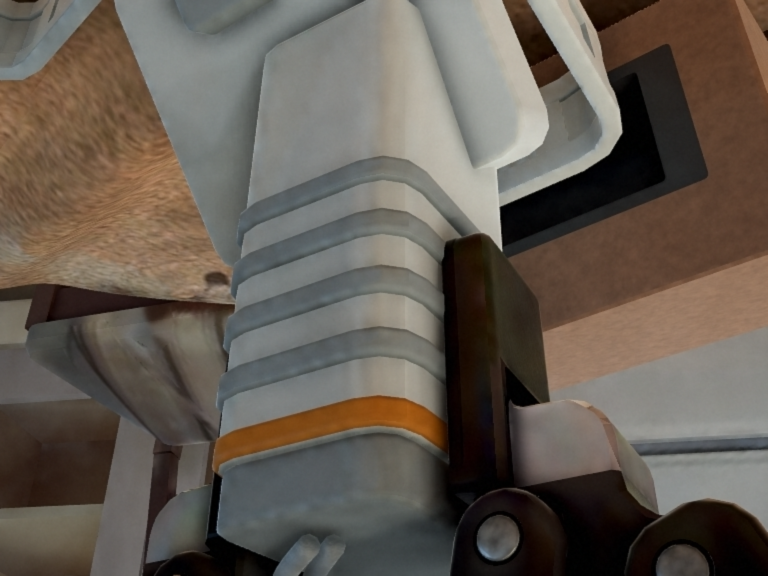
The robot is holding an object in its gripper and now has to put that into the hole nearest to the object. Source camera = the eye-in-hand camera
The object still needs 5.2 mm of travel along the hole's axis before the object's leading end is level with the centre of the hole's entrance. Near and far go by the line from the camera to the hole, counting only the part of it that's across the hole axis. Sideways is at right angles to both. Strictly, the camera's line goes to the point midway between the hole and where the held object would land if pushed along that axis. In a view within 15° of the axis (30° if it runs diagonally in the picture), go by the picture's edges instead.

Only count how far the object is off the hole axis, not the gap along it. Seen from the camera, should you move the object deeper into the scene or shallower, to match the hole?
Shallower
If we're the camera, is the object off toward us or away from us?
away from us
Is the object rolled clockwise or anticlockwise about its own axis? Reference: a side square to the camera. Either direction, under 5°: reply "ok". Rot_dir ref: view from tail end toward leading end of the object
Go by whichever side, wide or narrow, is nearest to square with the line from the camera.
clockwise
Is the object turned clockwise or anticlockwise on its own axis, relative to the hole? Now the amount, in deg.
3.8° anticlockwise
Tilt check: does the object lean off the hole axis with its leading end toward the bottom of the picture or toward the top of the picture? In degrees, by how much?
10.9° down
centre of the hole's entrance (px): (500, 191)
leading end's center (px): (479, 172)
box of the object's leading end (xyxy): [371, 79, 609, 261]
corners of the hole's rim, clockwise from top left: (368, 199), (636, 70), (666, 180), (380, 297)
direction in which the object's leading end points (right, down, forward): [0.53, 0.46, 0.71]
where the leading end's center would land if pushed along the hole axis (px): (490, 179)
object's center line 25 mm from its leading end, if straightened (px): (421, 131)
